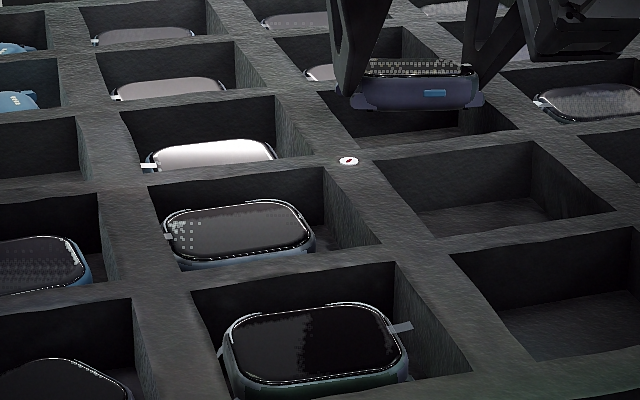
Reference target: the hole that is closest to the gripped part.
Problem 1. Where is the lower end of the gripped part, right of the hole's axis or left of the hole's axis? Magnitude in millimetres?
2 mm left
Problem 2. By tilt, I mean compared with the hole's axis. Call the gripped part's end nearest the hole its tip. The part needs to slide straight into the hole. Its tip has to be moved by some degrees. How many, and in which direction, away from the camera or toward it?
10 degrees, away from the camera.
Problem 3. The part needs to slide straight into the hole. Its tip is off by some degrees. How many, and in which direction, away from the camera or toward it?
10 degrees, toward the camera.
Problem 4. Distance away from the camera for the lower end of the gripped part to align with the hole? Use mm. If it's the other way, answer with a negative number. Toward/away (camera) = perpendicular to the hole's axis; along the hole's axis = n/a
+2
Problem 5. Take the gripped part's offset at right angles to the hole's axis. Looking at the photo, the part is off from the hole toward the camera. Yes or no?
Yes
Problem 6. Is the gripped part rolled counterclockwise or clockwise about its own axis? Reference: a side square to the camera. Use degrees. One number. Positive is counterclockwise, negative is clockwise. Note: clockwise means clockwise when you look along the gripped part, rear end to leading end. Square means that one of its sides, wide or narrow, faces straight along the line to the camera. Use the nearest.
+16
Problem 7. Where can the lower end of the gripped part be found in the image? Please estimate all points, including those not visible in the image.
[408, 105]
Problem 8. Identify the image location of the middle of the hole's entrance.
[413, 110]
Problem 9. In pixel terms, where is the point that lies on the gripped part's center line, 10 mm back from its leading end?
[409, 77]
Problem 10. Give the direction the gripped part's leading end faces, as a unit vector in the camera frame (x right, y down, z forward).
[-0.02, 0.96, 0.27]
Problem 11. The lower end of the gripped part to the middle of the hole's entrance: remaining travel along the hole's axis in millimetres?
3 mm
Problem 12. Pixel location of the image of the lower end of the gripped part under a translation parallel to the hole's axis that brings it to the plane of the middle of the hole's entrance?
[407, 112]
